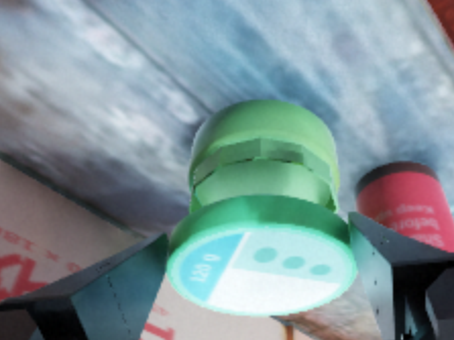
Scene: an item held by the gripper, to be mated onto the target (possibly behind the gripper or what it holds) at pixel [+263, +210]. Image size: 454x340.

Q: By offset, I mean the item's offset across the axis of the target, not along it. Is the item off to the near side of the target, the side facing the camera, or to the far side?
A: near
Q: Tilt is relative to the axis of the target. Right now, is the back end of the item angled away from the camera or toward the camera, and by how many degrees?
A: Away from the camera, 3.2 degrees
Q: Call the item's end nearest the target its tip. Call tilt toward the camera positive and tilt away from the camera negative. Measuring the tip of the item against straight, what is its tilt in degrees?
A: +3.2°
